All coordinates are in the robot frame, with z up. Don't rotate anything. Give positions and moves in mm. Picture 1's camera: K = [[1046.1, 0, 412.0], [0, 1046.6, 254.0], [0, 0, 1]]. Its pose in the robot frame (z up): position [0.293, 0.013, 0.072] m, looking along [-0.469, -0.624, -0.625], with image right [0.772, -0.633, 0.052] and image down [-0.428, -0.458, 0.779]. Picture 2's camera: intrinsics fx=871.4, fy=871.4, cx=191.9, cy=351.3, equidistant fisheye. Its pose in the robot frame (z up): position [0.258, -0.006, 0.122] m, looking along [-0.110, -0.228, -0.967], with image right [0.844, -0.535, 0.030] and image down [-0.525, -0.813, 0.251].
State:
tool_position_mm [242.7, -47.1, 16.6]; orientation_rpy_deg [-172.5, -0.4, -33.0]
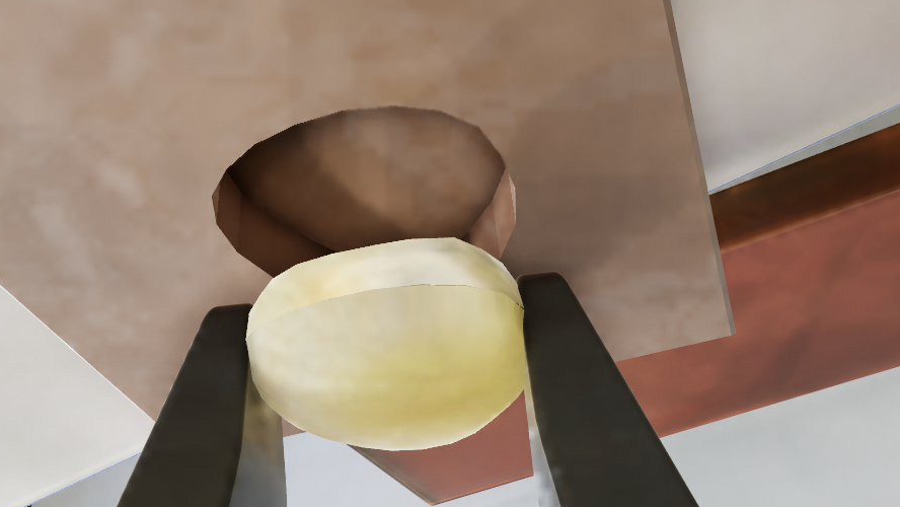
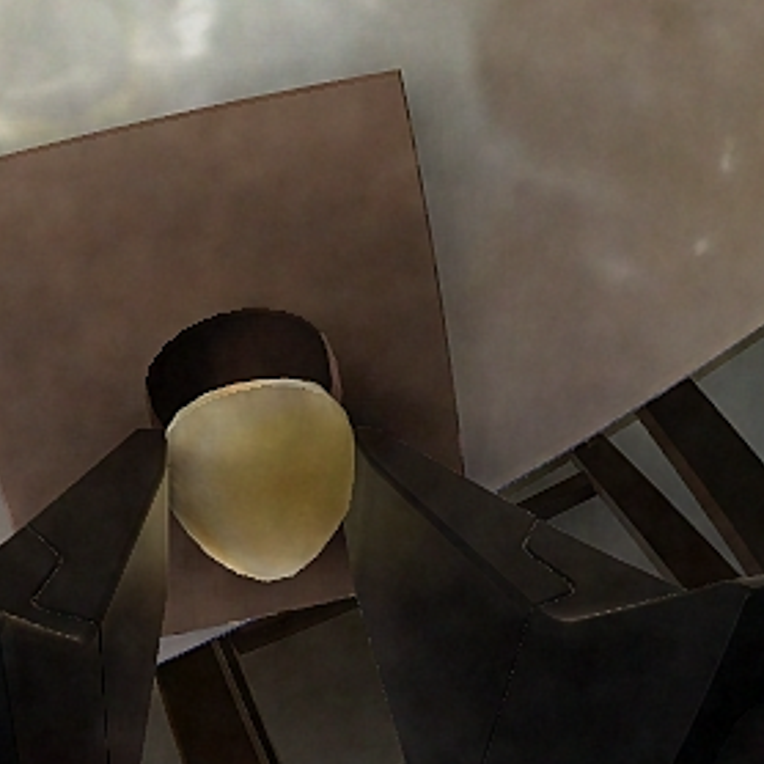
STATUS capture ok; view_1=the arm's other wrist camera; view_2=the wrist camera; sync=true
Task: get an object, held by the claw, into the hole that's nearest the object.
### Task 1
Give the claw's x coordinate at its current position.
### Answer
242.7
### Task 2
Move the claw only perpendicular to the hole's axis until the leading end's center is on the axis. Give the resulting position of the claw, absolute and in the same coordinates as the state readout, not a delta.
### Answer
[244.0, -42.7, 16.6]
